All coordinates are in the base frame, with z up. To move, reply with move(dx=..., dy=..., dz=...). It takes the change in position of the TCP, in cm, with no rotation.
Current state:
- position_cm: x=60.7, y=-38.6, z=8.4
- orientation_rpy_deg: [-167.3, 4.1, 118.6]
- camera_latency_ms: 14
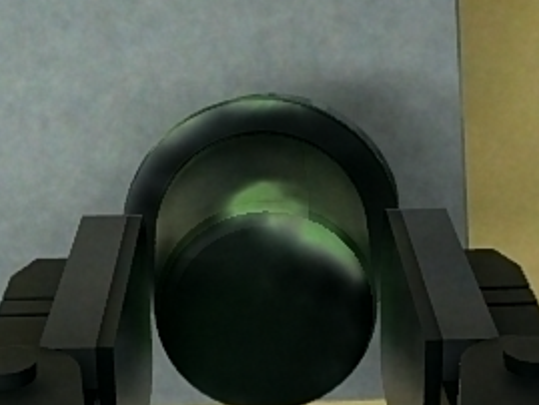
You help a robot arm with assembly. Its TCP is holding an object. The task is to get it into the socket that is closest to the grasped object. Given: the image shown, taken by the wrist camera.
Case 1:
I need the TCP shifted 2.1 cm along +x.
move(dx=2.1, dy=0.0, dz=0.0)
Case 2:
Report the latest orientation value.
[-167.3, 4.1, 118.6]
